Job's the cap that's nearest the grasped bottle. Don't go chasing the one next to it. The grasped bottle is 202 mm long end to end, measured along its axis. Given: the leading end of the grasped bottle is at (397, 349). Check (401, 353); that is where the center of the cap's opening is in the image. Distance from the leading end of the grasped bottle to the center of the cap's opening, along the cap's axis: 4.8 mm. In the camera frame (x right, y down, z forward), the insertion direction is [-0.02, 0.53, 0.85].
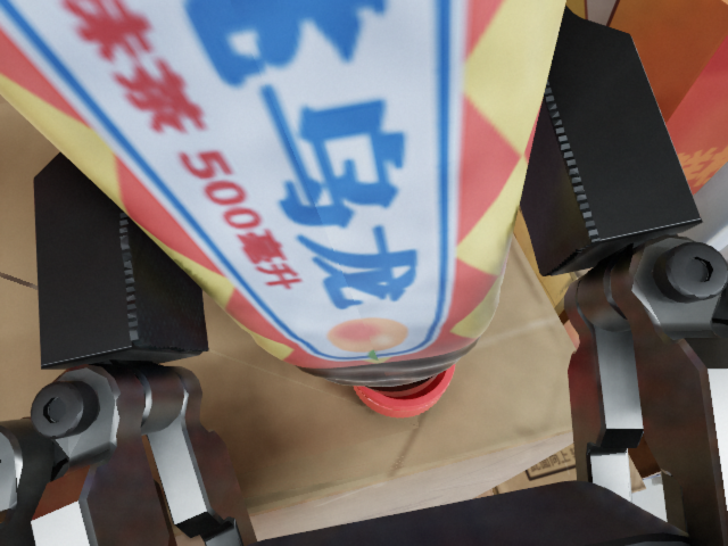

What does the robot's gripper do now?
Tilt the grasped bottle's top 9.8° right and 4.4° to the far side, pivoting on its lower end. Move the grasped bottle 0.20 cm right and 0.10 cm to the far side. Then slide it straight in.
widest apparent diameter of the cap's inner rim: 94 px
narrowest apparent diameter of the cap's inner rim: 86 px
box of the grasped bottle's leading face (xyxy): [351, 307, 444, 396]
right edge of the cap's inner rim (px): (448, 364)
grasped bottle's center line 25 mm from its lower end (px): (388, 321)
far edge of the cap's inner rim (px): (410, 312)
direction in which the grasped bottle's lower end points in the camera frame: [0.16, 0.50, 0.85]
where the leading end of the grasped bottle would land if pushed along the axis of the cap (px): (396, 354)
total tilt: 10.7°
